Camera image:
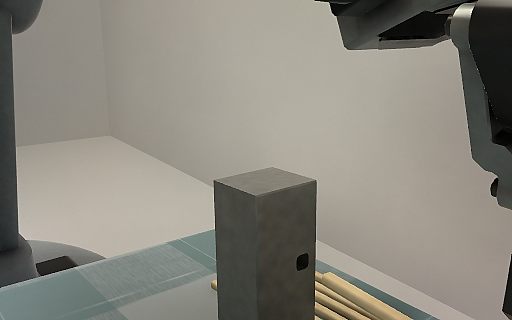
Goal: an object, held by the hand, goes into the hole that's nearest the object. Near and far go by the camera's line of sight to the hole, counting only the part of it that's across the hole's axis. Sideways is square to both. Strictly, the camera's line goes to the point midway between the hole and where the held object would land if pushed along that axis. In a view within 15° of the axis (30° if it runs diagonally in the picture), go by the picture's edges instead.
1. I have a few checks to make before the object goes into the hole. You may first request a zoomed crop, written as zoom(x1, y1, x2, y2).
zoom(260, 170, 410, 320)
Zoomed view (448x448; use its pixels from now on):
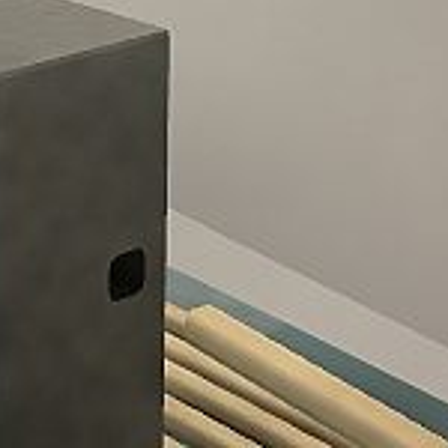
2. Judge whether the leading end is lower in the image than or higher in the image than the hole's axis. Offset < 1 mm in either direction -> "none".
lower
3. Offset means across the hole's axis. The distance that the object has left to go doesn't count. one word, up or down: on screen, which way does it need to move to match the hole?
up
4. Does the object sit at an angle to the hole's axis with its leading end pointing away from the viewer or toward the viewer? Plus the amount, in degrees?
0°
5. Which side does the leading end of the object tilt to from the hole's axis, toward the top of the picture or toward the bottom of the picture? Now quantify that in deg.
up, 4°
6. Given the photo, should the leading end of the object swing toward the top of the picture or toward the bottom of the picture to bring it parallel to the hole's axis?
down
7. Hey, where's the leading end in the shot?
[196, 322]
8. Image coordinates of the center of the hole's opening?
[127, 274]
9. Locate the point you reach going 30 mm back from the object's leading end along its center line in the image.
[351, 414]
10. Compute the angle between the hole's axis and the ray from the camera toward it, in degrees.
49°
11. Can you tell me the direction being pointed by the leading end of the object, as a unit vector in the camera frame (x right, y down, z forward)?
[-0.59, -0.24, 0.77]
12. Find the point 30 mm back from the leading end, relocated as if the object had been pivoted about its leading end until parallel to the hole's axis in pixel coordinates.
[357, 401]
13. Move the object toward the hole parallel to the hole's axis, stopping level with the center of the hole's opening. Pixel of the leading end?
[115, 283]
